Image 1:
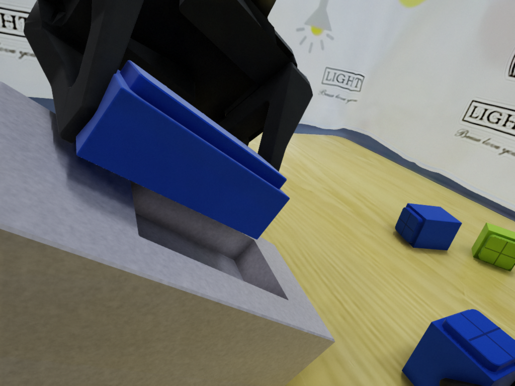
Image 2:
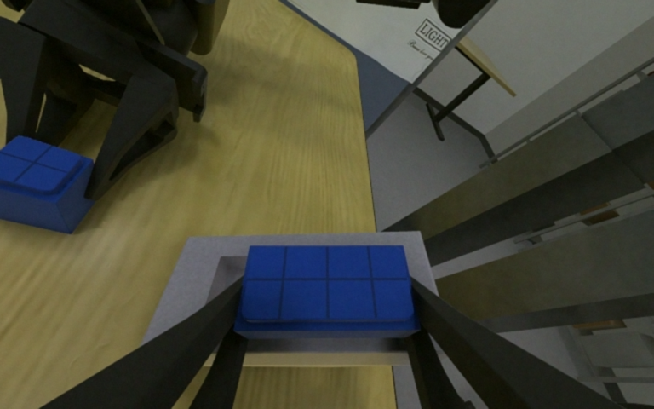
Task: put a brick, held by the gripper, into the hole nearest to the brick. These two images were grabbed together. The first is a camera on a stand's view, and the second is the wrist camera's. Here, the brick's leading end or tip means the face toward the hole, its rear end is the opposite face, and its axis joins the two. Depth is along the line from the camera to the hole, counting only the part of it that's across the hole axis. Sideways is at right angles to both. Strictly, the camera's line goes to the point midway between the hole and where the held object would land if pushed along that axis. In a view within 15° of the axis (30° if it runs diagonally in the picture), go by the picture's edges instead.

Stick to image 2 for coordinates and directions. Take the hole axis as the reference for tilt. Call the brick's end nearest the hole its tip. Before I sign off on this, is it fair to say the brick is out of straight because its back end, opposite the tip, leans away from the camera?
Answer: No
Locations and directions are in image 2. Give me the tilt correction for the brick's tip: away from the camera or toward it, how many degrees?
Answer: Toward the camera, 6°
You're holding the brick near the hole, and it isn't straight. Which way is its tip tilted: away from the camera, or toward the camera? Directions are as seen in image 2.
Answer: away
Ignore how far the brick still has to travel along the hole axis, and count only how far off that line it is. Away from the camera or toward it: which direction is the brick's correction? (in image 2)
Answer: Away from the camera.
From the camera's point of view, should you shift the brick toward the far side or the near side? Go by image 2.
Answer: The far side
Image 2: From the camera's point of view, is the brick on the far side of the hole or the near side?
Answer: The near side
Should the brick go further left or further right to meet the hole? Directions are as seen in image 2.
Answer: left
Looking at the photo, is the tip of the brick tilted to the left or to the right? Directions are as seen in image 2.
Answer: To the left.
